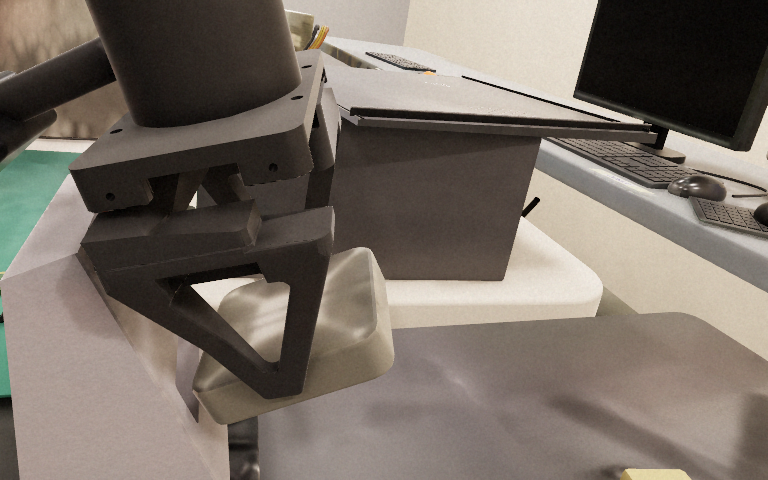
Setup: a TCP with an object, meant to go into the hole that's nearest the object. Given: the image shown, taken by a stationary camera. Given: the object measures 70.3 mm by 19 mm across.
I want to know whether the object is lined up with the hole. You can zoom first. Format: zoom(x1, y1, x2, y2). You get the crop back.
zoom(120, 200, 400, 480)
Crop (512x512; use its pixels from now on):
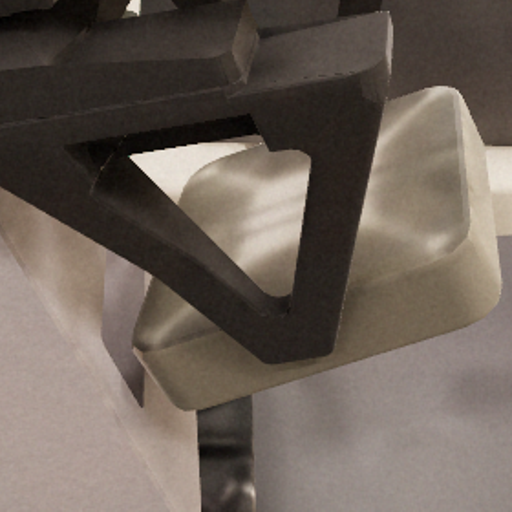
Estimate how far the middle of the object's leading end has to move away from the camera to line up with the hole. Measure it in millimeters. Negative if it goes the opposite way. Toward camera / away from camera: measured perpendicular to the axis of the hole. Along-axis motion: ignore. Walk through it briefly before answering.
Leading end at [177, 281], hole at [126, 277]
Gap along the axis ≈ 11.5 mm
Pushed straight in, it lands at [129, 300]
Its miss has a component of 5.0 px closer to the camera
Scale that way ≈ 1.1 px/mm
Offset = 5.0 / 1.1 = 4.5 mm
Answer: 4.5
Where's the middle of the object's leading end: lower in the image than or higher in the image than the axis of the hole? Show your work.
Leading end at [177, 281], hole at [126, 277]
Gap along the axis ≈ 11.5 mm
Pushed straight in, it lands at [129, 300]
Its miss has a component of 22.4 px down in the image
Scale that way ≈ 4.29 px/mm
Offset = 22.4 / 4.29 = 5.2 mm
Answer: Lower
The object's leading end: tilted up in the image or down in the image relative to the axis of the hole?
Up
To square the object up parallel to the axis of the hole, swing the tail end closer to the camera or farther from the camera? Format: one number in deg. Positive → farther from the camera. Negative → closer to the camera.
15
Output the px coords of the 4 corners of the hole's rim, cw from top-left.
[112, 168], [145, 230], [143, 412], [100, 340]
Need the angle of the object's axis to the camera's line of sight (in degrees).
64 deg
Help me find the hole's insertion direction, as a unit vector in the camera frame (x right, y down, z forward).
[-0.93, 0.36, -0.12]
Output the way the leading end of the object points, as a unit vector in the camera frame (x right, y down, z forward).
[-0.94, 0.32, 0.14]
